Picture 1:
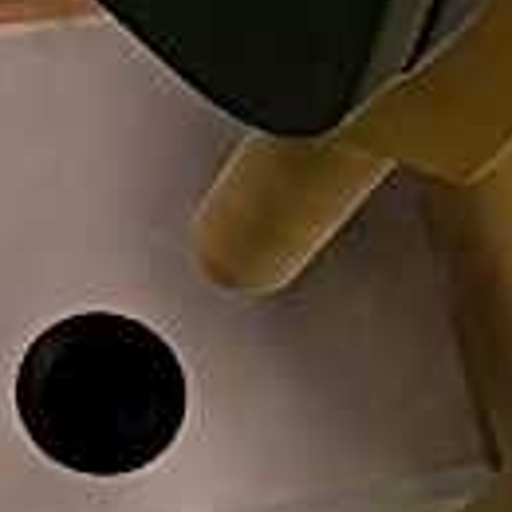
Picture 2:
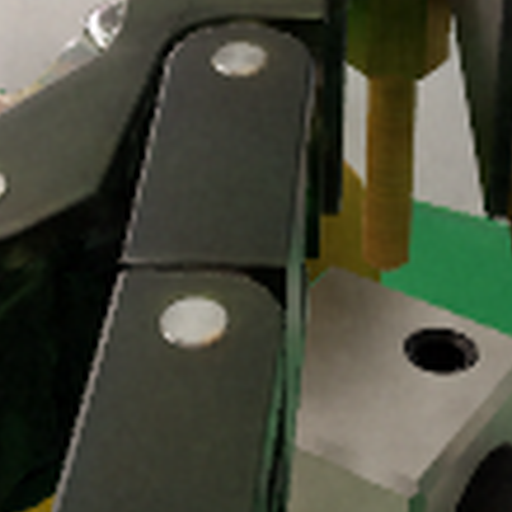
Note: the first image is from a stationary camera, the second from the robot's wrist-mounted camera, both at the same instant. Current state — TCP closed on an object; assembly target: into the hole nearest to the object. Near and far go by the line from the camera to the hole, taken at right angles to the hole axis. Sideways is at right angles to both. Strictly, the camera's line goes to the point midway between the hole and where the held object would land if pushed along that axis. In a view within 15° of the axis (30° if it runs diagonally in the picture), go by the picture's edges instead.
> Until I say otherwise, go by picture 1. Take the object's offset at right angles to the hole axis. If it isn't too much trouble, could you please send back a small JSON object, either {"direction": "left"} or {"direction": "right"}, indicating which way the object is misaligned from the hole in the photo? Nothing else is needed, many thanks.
{"direction": "right"}
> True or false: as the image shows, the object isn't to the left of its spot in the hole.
True
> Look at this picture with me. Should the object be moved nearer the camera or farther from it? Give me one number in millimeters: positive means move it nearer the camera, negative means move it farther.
+5.7 mm
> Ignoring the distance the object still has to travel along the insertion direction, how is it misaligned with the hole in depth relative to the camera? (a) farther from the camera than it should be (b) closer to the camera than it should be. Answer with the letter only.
a
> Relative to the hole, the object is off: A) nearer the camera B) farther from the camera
B
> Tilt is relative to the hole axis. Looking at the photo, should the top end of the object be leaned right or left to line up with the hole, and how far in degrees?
Left, 4°
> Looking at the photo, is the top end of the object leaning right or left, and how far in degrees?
Right, 4°
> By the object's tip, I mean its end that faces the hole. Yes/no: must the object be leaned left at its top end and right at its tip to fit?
yes
